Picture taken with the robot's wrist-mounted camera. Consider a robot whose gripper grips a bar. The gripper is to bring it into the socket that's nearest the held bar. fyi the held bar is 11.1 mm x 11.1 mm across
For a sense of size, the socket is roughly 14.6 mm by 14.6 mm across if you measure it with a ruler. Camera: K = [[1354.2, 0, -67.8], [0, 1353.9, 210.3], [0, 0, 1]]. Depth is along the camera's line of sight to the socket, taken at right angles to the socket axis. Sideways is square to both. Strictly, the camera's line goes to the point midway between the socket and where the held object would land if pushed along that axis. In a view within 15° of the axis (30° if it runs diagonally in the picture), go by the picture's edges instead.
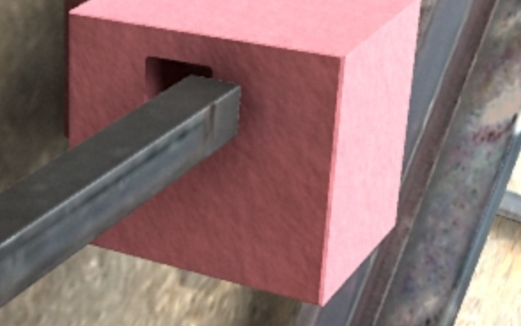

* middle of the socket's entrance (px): (177,95)
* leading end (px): (214,105)
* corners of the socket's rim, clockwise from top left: (145,55), (212,66), (209,136), (143,122)
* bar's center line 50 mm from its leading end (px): (82,193)
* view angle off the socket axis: 33 deg
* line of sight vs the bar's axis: 31 deg
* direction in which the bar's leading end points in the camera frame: [0.59, -0.35, 0.72]
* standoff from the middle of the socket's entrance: 2 mm
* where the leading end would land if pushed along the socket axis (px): (217,102)
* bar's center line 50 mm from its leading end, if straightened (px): (85,198)
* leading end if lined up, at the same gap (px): (173,98)

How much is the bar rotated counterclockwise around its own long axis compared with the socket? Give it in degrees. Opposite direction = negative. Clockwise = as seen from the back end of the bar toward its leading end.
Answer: -1

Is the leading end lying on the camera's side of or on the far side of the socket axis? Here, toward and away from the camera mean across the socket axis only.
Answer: camera's side

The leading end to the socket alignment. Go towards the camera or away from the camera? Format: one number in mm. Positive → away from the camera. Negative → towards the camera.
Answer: 7

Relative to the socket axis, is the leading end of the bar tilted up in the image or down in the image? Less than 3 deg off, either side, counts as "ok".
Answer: ok
